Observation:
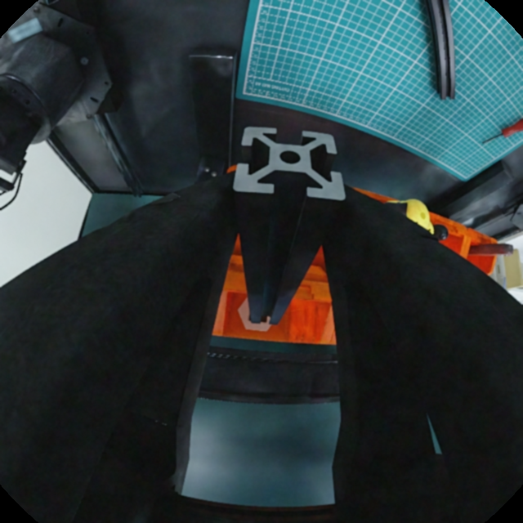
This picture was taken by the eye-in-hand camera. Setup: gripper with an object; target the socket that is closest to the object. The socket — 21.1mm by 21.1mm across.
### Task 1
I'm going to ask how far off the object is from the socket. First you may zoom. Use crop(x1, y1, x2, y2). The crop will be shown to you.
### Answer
crop(210, 260, 310, 360)
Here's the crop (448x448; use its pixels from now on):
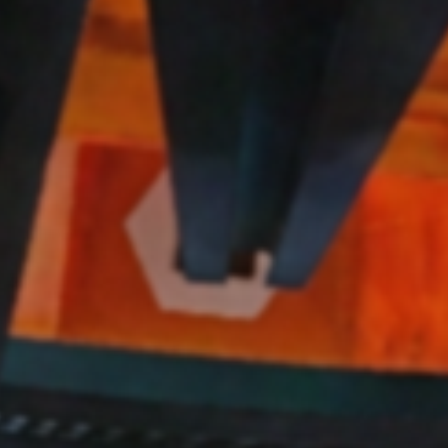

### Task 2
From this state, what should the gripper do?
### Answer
Tilt the object's back end 2.6° left and 9.2° down in the image, pivoting on its leading end. Roll it 2.3° clockwise, as seen from its back end. Shift the object 8.8 mm left and 2.9 mm up in the image. Then slide it straight in.
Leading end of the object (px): x=248, y=227
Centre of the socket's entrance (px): x=215, y=233
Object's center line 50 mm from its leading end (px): x=263, y=140
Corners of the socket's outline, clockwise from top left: x=177, y=186, x=263, y=195, x=254, y=280, x=168, y=270
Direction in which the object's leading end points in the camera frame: [-0.02, 0.41, 0.91]
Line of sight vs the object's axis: 12.2°
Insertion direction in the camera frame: [0.03, 0.26, 0.97]

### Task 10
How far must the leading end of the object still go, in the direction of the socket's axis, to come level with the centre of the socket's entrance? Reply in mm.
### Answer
Unclear when looking along the axis: about 80 to 107 mm. A look from the side would help.
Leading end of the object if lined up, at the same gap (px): x=194, y=210
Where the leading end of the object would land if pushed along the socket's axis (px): x=252, y=245
